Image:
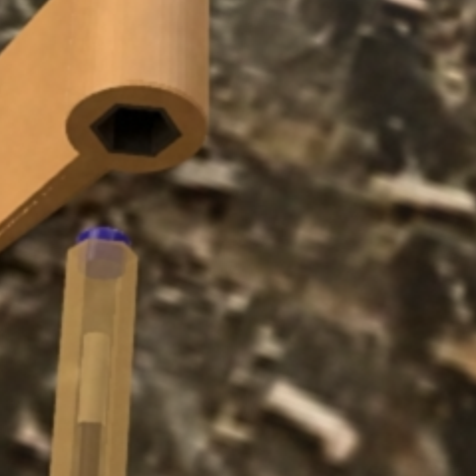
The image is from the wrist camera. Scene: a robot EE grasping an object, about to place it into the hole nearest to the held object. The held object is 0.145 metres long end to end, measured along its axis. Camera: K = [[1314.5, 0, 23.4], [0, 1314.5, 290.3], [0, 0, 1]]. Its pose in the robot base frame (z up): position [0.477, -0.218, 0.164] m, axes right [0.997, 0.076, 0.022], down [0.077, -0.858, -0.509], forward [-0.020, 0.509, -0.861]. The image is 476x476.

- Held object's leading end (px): [103, 237]
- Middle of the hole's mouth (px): [135, 130]
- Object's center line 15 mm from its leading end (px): [95, 362]
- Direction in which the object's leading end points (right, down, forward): [0.09, -0.91, 0.41]
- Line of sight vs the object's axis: 63.4 degrees
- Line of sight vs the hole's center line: 52.2 degrees
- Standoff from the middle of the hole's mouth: 18 mm
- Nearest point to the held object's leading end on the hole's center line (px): [130, 259]
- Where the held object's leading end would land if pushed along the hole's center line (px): [110, 106]
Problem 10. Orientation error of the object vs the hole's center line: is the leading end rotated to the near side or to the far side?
Near side
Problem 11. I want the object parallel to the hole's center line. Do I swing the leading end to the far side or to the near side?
Far side
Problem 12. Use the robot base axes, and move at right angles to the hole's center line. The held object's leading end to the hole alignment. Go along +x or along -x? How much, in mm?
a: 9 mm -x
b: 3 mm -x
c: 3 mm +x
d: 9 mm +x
c
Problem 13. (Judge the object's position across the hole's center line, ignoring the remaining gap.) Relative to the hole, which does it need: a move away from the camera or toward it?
away
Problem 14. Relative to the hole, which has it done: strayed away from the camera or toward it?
toward
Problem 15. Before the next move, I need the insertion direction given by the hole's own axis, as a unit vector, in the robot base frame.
[0.00, 1.00, 0.00]
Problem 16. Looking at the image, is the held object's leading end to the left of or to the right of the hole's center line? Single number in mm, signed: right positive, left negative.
-3
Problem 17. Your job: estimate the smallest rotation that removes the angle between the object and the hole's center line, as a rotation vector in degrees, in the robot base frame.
[-7, 0, 0]
